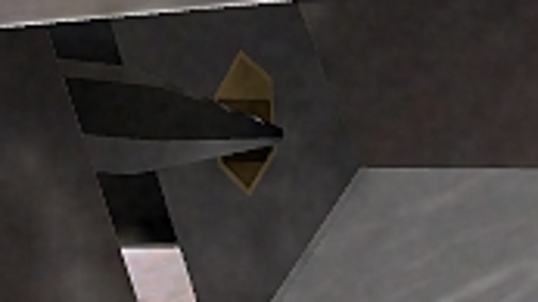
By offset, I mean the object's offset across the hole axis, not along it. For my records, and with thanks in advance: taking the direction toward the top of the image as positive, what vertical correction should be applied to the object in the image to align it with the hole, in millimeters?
+0.9 mm

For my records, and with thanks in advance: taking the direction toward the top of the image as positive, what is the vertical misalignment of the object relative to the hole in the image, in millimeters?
-0.9 mm

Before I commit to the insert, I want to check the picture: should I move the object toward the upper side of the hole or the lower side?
Move it toward the upper side in the picture.

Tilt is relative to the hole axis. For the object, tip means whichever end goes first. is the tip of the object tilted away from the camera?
yes

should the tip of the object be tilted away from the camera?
no

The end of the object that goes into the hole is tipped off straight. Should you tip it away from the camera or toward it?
toward

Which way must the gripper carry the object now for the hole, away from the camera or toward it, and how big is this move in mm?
Away from the camera, 9.1 mm.

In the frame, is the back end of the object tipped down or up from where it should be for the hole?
up

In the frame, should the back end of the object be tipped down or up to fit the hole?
down
